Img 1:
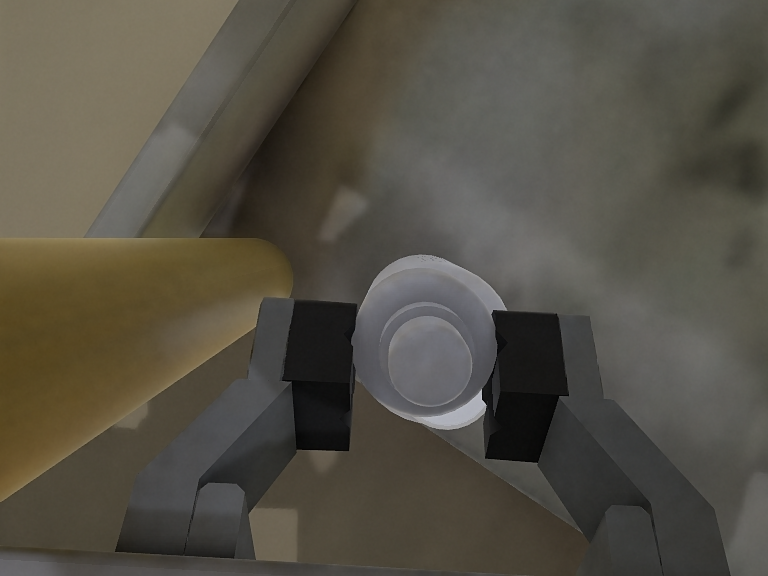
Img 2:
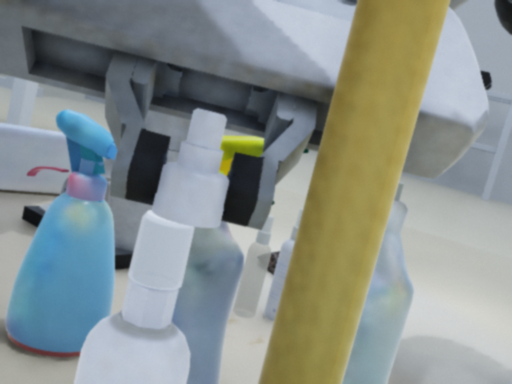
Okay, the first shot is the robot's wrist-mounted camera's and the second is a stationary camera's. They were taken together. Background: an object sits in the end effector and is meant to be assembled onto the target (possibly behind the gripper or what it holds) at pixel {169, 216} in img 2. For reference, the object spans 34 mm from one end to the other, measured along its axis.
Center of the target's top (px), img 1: [447, 381]
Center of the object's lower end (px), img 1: [420, 333]
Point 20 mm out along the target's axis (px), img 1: [456, 405]
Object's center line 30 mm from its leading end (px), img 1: [429, 361]
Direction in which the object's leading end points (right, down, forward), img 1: [0.01, -0.07, 1.00]
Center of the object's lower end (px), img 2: [186, 217]
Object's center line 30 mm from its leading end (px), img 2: [208, 124]
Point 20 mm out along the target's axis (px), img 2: [183, 157]
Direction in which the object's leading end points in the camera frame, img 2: [-0.24, 0.96, 0.14]
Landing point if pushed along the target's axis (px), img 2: [184, 225]
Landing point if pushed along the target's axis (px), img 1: [420, 331]
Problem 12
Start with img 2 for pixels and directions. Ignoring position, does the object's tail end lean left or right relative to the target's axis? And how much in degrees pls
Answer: 0°
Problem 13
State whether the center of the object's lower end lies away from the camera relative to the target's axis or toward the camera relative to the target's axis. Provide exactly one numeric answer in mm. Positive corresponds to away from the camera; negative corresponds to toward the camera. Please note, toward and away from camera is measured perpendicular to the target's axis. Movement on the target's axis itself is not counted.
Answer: -8.2
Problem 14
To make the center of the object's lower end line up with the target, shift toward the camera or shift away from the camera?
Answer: Away
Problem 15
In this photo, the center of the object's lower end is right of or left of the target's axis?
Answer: Right
